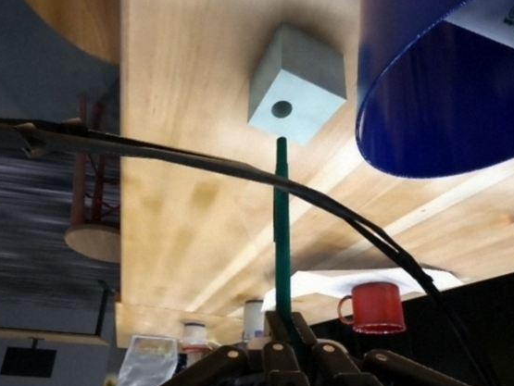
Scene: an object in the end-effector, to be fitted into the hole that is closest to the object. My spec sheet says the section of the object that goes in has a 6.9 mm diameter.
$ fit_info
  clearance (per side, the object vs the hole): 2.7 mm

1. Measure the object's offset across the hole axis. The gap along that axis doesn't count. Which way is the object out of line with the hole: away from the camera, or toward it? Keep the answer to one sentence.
It is out of line away from the camera.

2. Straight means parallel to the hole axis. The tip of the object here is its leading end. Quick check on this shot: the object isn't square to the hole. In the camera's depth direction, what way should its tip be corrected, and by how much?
Away from the camera, 10°
